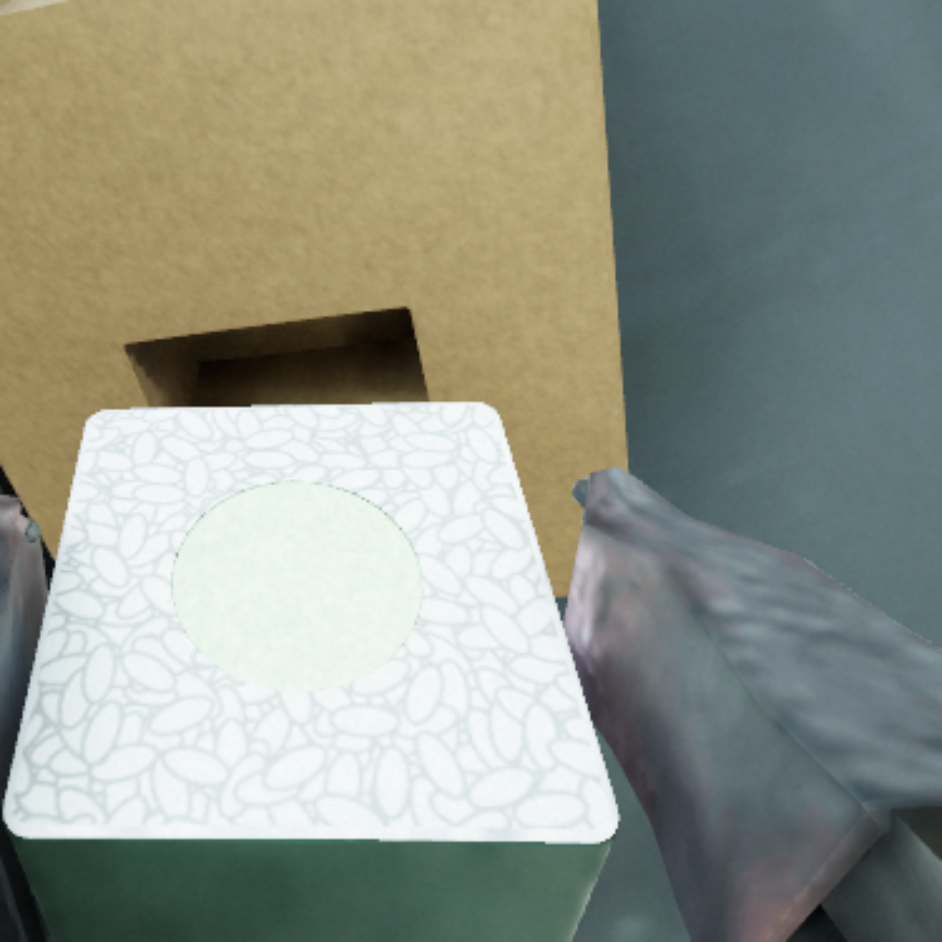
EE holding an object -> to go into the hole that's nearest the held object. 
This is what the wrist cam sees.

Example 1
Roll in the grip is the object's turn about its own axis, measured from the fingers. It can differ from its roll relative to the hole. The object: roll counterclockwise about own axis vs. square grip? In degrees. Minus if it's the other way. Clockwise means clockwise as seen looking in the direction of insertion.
0
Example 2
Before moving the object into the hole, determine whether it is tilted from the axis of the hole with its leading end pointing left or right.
left
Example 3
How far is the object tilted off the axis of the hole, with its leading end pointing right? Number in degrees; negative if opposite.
-7
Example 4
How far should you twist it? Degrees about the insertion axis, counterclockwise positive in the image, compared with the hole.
+13
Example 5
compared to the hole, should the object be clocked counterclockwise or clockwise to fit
counterclockwise
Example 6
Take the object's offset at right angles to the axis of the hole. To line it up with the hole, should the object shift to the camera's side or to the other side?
the other side
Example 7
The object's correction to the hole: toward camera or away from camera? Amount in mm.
Away from camera, 17 mm.
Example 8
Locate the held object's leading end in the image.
(290, 482)
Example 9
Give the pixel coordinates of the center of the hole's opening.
(280, 390)
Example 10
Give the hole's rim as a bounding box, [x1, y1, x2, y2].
[121, 305, 437, 461]
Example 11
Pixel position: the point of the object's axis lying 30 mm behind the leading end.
(301, 800)
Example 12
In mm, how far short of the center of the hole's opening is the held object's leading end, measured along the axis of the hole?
31 mm
